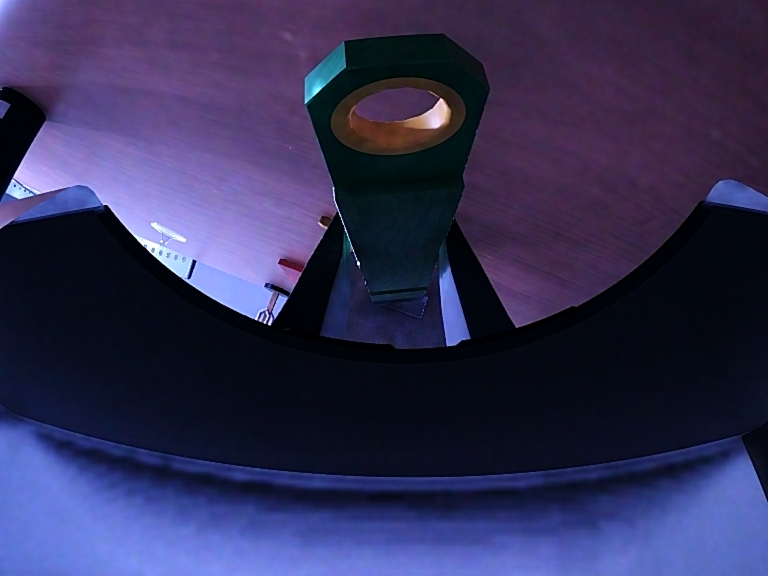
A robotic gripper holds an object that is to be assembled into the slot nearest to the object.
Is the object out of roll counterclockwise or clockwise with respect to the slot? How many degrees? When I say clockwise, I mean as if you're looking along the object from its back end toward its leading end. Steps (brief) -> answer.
Across its leading end, its midline runs from (372, 294) to (421, 289)
Matched to the slot, that would run from (374, 284) to (420, 300)
So it's rolled about 25° counterclockwise
=> 25° counterclockwise

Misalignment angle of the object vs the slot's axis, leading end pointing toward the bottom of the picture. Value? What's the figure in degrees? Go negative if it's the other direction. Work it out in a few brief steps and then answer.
Leading end at (397, 292)
50 mm back along its center line: (397, 271)
If it were straight, that would be at (398, 266)
The difference has a component of 5.0 px toward the bottom of the picture
At about 2.15 px/mm, that's 5.0 / 2.15 = 2.3 mm
Its back end leans asin(2.3 / 50) = 3° that way, so its leading end points toward the top of the picture
=> -3

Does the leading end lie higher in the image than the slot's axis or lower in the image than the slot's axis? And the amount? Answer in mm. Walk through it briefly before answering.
Leading end at (397, 292), slot at (400, 299)
Gap along the axis ≈ 1.2 mm
Pushed straight in, it lands at (397, 292)
Its miss has a component of 6.5 px toward the top of the picture
Scale that way ≈ 1.72 px/mm
Offset = 6.5 / 1.72 = 3.8 mm
=> 3.8 mm higher

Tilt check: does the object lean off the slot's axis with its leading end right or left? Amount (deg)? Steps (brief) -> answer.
Leading end at (397, 292)
50 mm back along its center line: (397, 271)
If it were straight, that would be at (398, 266)
The difference has a component of 0.8 px left
At about 2.25 px/mm, that's 0.8 / 2.25 = 0.4 mm
Its back end leans asin(0.4 / 50) = 0° that way
=> 0°

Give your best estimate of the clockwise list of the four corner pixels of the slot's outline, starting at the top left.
(380, 280), (428, 297), (420, 318), (372, 301)

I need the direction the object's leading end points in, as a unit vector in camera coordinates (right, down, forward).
[0.03, 0.19, 0.98]
